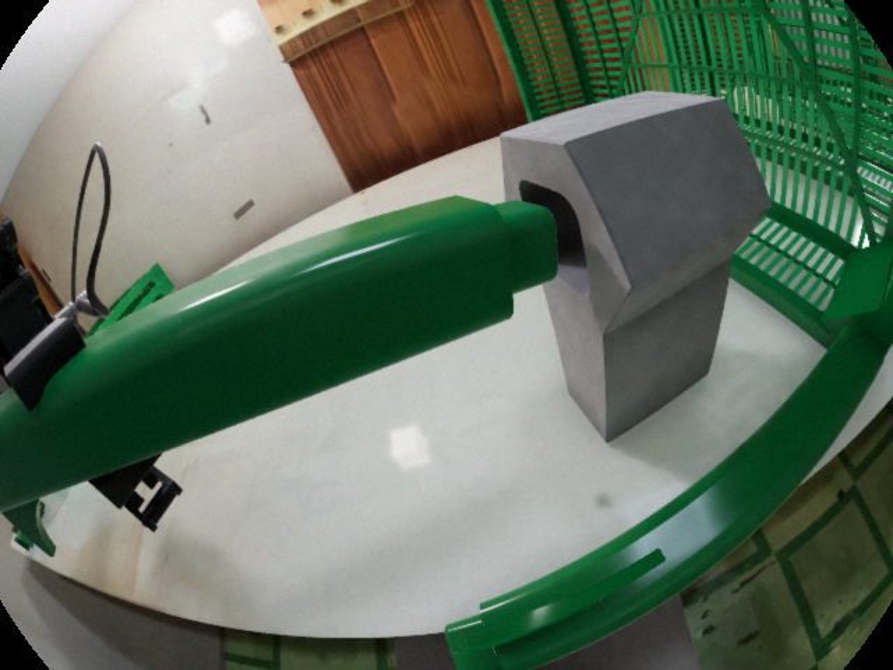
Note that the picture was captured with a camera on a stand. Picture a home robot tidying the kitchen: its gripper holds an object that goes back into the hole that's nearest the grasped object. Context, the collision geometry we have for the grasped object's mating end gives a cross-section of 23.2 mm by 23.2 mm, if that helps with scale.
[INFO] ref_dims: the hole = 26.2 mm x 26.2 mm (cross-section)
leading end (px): (535, 238)
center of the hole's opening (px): (553, 236)
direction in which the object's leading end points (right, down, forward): [0.90, -0.35, 0.26]
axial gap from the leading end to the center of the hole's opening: 0.007 m
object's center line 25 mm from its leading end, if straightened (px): (431, 288)
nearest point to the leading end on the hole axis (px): (529, 247)
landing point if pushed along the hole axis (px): (560, 226)
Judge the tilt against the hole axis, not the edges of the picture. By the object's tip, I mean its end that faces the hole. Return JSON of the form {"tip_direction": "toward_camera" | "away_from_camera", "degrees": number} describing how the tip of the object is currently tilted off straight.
{"tip_direction": "away_from_camera", "degrees": 14}
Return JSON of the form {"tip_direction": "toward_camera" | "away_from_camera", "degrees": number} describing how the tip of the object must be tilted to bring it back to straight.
{"tip_direction": "toward_camera", "degrees": 14}
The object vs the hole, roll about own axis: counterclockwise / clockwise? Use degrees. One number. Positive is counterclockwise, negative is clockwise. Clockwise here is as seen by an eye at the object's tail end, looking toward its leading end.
+2
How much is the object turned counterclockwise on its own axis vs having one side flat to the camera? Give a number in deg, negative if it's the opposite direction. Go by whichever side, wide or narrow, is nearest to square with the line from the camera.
-23
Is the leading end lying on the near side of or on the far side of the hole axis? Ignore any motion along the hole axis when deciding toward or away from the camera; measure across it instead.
near side
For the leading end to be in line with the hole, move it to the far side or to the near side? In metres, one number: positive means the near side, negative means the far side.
-0.006
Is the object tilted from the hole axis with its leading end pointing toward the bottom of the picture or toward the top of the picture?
down
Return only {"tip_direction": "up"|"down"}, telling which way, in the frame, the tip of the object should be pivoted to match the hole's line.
{"tip_direction": "up"}
